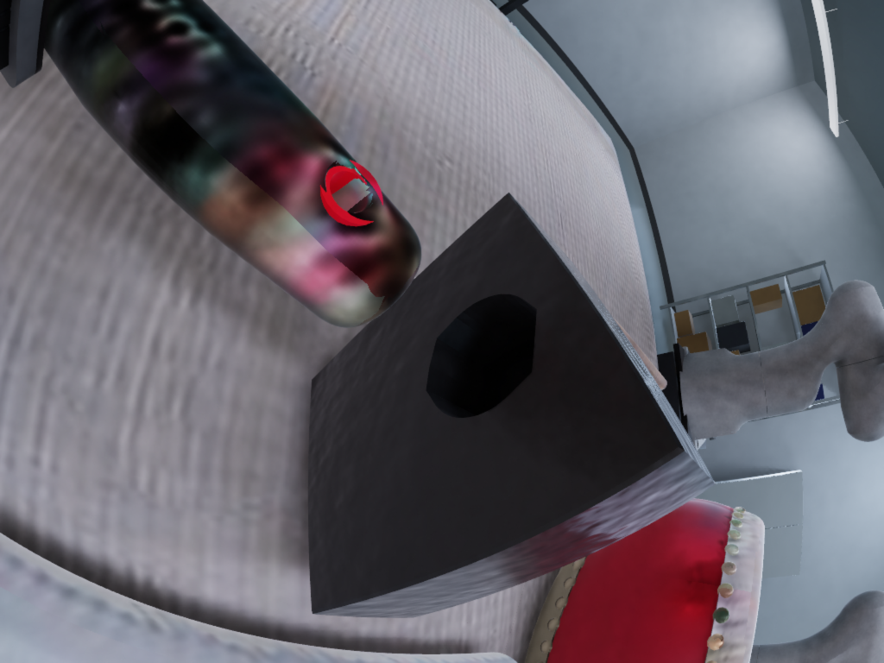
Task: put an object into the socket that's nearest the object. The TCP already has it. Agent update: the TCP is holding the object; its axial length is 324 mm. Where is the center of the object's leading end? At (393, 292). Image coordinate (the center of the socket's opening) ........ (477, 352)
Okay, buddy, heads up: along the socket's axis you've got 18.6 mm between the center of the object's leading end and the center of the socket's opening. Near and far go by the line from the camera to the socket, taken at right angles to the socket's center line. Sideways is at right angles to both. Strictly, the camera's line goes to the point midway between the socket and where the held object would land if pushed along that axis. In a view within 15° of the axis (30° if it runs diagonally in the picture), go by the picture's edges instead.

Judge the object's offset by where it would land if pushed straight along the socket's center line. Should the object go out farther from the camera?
No

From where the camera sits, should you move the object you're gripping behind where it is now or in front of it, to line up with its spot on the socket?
In front

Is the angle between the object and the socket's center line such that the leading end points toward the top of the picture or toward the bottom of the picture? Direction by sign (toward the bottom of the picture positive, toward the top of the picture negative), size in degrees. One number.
7

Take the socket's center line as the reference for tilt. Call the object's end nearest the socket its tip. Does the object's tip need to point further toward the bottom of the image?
No

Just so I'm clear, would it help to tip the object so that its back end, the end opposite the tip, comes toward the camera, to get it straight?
Yes

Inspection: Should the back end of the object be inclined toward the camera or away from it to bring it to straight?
The back end should be inclined 8° toward the camera.

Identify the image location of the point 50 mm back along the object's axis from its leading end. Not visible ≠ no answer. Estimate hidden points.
(209, 133)

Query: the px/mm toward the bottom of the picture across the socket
4.7

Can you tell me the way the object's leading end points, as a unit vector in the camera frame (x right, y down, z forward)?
[0.68, 0.58, 0.45]

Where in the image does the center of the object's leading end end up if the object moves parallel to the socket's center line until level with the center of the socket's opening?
(453, 332)

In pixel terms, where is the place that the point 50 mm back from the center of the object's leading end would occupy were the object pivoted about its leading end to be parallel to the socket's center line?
(183, 154)

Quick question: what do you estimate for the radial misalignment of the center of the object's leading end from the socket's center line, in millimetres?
11.3 mm
